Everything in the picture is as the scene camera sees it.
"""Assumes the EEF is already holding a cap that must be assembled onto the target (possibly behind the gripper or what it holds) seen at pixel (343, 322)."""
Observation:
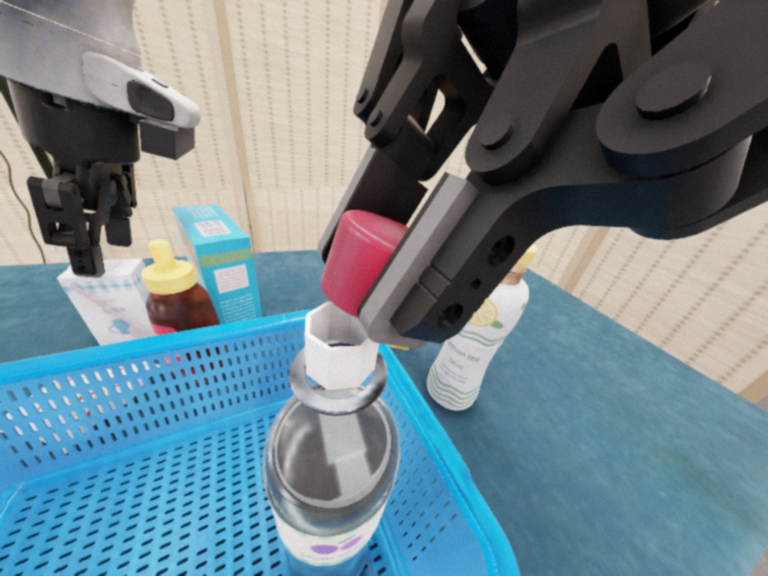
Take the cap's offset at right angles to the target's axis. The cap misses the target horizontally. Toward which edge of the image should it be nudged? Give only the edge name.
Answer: left
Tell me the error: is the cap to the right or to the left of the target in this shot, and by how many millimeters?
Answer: To the right, 6.9 millimeters
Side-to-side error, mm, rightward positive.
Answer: 6.9 mm
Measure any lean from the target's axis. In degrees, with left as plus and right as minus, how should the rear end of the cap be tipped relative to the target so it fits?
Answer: +14°
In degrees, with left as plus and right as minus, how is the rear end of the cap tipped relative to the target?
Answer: -14°
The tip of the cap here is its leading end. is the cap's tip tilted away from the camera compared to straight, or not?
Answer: no
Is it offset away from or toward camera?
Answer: Away
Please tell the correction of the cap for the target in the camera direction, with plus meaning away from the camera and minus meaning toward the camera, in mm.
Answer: -2.9 mm
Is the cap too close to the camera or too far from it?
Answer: Too far
